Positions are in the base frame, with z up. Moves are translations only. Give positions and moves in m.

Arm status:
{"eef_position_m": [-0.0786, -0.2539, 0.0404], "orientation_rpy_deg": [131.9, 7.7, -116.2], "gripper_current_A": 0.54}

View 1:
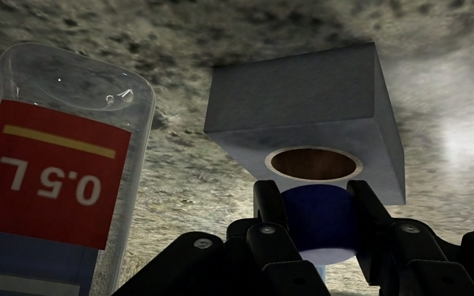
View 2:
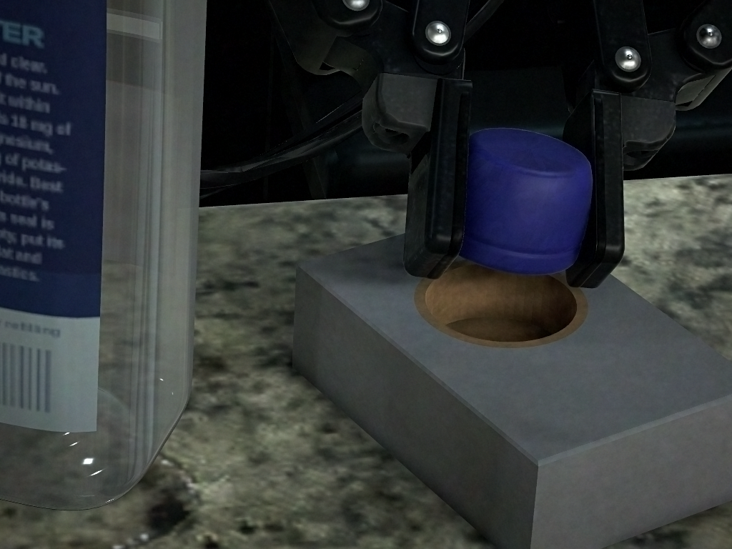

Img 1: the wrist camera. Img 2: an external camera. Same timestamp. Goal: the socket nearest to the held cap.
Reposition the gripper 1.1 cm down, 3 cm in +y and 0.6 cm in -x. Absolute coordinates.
[-0.0846, -0.2239, 0.0294]
